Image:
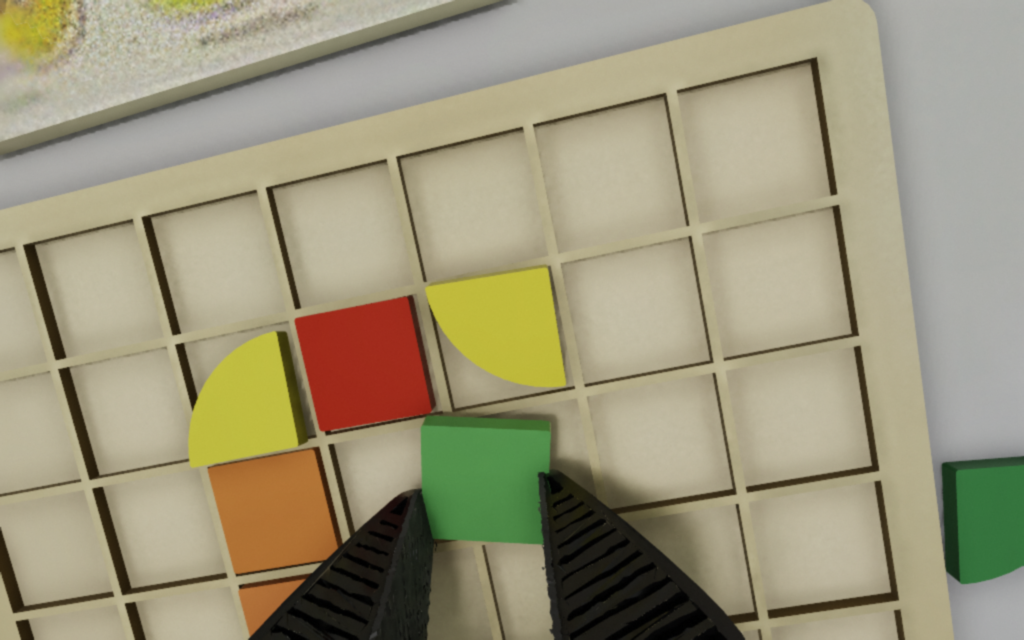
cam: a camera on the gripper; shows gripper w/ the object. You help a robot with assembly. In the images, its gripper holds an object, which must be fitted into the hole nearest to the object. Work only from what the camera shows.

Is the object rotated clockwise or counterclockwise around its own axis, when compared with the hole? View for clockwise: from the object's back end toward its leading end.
Clockwise
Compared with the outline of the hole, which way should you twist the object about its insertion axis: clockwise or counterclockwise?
Twist it counterclockwise.
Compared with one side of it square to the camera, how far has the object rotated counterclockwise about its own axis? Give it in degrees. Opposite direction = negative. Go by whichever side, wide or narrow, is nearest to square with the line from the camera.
9
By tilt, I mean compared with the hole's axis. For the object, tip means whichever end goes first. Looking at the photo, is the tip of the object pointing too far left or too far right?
It's pointing too far left.
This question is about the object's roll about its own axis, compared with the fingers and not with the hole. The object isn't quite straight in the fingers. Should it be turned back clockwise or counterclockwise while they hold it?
It should be turned back counterclockwise, 12 degrees.
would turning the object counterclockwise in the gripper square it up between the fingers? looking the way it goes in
yes
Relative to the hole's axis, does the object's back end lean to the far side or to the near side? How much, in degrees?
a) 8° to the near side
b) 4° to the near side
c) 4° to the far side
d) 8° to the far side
d
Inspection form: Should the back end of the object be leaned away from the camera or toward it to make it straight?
The back end should be leaned 8° toward the camera.
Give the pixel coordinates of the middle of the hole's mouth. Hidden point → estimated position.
(527, 468)
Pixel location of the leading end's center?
(486, 474)
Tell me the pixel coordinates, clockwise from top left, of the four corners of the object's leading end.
(425, 415), (550, 420), (546, 531), (427, 524)
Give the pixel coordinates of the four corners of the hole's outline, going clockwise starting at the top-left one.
(453, 420), (577, 397), (601, 517), (479, 537)
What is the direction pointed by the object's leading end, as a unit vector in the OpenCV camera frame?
[0.06, -0.26, 0.96]
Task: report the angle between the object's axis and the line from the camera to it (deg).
30°
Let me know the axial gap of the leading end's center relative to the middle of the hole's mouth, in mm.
6 mm
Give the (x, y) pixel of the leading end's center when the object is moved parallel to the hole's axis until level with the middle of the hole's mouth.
(490, 464)
